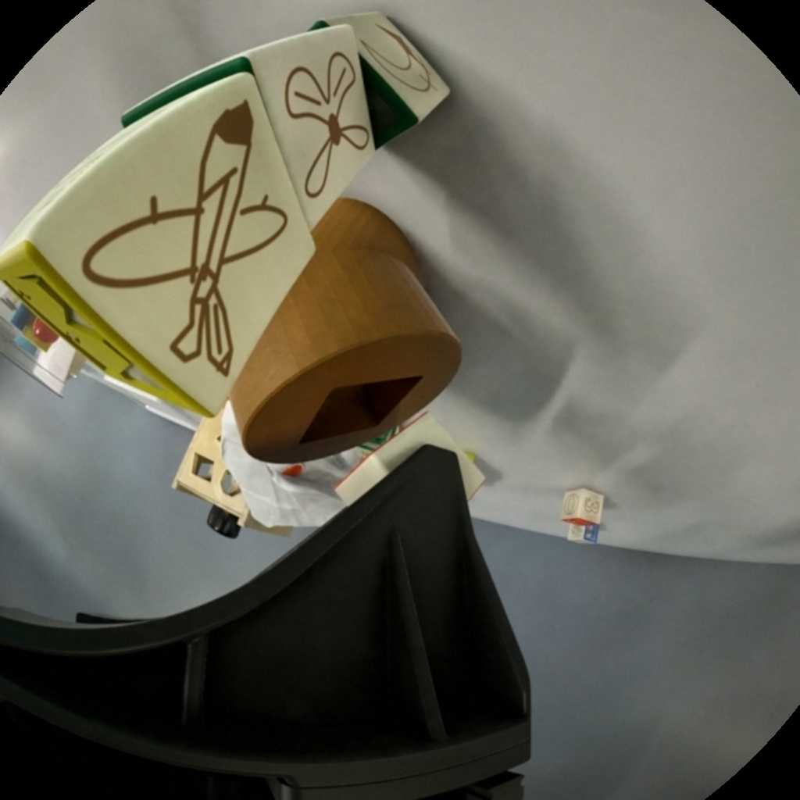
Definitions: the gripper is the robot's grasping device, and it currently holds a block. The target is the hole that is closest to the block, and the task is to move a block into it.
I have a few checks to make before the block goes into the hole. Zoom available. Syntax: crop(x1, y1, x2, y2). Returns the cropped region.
crop(220, 290, 480, 550)
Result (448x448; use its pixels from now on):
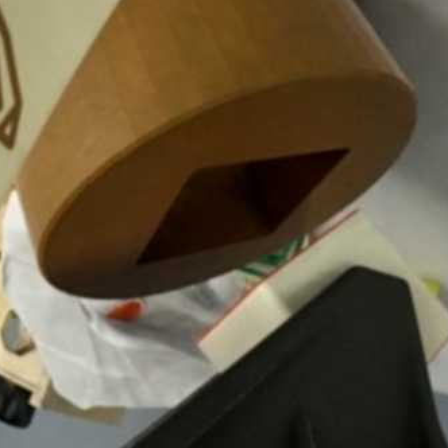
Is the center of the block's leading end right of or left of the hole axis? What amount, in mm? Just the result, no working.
0.6 mm right
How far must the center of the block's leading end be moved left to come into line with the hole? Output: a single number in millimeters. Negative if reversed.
0.6
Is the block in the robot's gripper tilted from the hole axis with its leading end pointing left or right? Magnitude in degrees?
13.4 degrees left
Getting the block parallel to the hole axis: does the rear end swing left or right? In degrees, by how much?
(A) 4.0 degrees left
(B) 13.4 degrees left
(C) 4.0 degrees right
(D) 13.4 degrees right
B
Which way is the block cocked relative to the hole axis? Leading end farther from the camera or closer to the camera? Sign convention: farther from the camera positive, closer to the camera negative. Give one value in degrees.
-10.3
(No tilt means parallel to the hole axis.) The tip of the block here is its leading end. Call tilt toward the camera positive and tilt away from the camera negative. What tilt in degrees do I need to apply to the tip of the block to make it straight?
-10.3°
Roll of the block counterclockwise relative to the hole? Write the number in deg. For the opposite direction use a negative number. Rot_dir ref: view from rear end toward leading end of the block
1.0
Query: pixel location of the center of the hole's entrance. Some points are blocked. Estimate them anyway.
[240, 208]
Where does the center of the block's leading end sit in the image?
[275, 275]
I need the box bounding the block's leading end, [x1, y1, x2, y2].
[193, 204, 361, 343]
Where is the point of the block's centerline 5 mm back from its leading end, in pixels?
[292, 295]
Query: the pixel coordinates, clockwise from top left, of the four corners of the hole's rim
[192, 169], [353, 147], [271, 235], [133, 267]
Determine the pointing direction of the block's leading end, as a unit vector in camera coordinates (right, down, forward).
[-0.64, -0.76, 0.13]
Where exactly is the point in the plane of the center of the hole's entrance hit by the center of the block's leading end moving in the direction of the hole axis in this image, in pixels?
[242, 207]
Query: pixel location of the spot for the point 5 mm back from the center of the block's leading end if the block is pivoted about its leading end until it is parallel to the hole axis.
[287, 298]
